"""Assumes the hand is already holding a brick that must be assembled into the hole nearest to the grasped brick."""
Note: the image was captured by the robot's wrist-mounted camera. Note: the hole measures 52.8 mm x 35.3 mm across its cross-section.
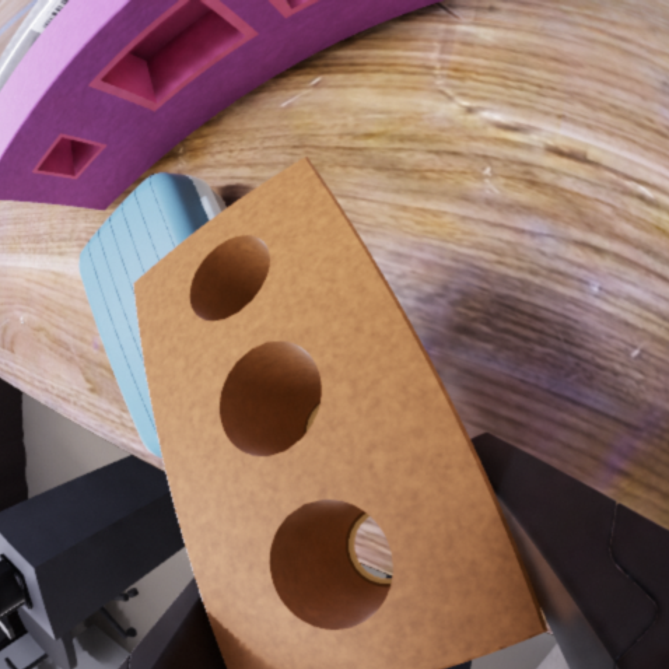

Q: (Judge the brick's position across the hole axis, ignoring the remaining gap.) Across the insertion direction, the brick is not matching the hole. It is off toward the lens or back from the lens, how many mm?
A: Toward the lens, 25.3 mm.
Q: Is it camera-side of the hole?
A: Yes.
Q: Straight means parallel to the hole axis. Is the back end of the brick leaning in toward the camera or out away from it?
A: toward
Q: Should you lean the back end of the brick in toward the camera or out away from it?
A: away
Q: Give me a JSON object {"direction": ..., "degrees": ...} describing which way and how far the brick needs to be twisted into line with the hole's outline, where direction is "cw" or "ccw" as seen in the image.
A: {"direction": "ccw", "degrees": 8.9}
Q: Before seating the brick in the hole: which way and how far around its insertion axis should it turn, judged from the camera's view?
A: counterclockwise 8.9°
